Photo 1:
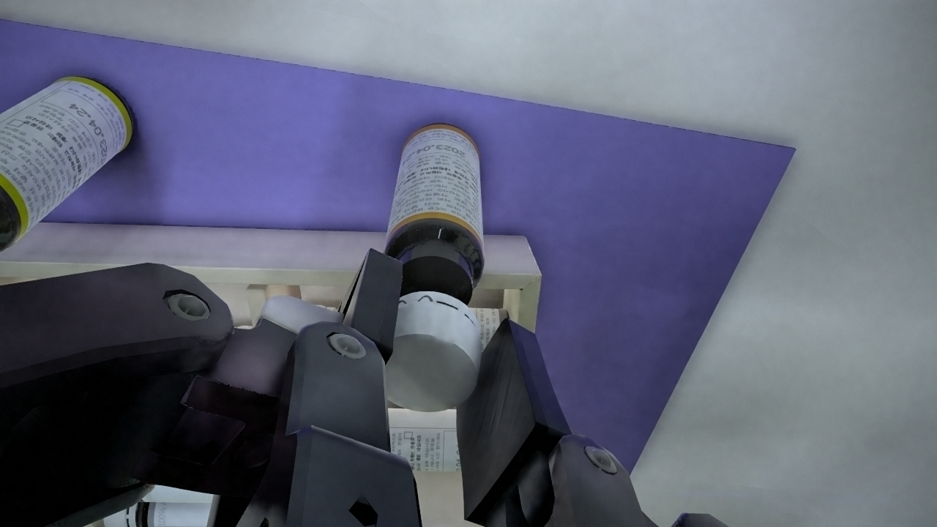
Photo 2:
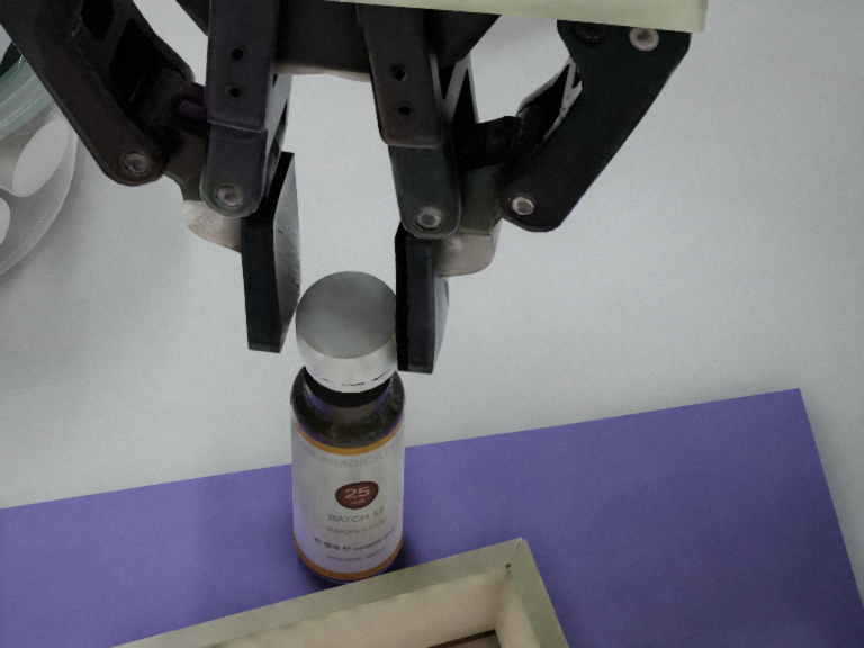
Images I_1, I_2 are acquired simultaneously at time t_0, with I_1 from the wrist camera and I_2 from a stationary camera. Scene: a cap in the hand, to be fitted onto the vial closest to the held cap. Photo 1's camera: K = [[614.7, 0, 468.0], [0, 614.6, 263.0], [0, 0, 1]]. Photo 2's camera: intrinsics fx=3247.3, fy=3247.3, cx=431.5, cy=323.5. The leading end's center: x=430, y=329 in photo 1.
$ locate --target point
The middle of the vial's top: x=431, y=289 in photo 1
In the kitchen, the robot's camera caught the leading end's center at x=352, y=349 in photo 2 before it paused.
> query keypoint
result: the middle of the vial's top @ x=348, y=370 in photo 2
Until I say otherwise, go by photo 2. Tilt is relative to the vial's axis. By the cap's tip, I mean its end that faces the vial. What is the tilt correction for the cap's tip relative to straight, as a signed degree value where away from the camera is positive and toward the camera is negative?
-2°
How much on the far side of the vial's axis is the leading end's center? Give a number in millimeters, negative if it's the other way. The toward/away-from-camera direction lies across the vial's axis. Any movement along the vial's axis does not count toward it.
-2.1
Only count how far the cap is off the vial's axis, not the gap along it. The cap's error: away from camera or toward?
Toward the camera.
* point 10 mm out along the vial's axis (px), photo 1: x=429, y=318
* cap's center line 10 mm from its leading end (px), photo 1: x=425, y=363
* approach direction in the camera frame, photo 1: [-0.01, -0.56, 0.83]
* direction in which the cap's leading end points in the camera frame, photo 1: [0.06, -0.57, 0.82]
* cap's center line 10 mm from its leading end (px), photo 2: x=349, y=323
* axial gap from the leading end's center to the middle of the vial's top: 10.9 mm
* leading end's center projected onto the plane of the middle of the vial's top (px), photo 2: x=352, y=379
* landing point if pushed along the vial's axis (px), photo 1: x=432, y=298
